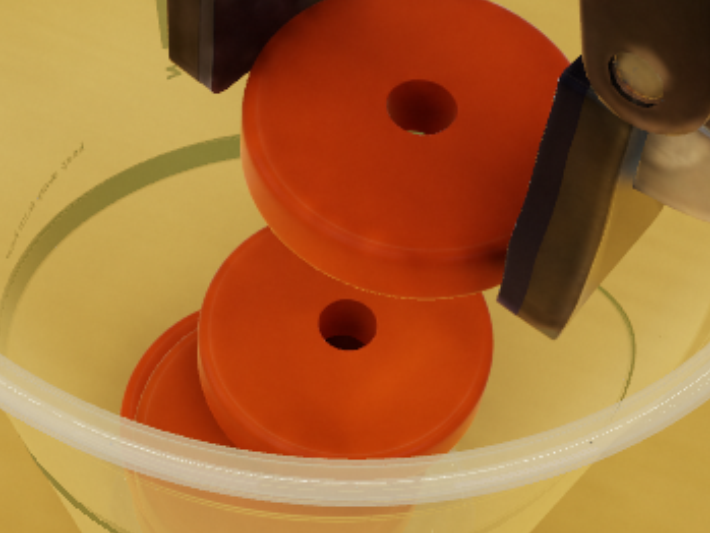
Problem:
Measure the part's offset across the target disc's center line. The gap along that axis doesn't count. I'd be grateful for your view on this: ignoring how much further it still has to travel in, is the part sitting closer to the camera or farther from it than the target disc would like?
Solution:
farther
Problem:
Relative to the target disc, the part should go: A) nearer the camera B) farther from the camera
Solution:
A
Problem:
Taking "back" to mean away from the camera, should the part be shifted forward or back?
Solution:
forward
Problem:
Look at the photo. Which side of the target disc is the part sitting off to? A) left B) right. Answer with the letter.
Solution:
B
